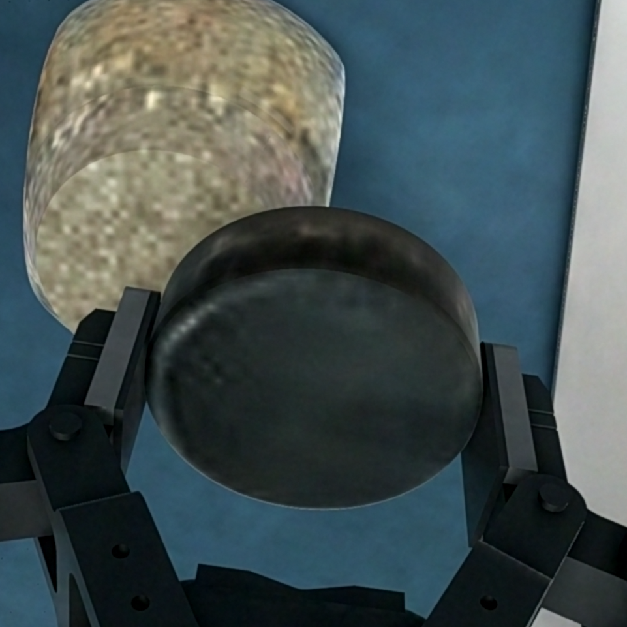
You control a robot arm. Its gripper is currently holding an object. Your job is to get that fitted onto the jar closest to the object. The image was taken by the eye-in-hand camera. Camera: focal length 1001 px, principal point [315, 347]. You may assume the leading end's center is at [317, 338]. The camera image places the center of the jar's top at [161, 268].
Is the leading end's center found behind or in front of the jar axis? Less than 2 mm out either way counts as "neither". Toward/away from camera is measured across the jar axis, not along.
neither
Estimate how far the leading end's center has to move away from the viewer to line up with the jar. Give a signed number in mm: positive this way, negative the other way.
-0.8
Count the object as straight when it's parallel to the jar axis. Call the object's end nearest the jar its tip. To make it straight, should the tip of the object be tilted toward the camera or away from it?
The tip should be tilted 10° away from the camera.
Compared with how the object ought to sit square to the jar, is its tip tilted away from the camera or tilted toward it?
Toward it
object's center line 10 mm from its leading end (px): [314, 371]
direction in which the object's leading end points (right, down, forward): [0.06, -0.66, 0.75]
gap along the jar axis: 16.5 mm
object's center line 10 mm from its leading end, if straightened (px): [316, 364]
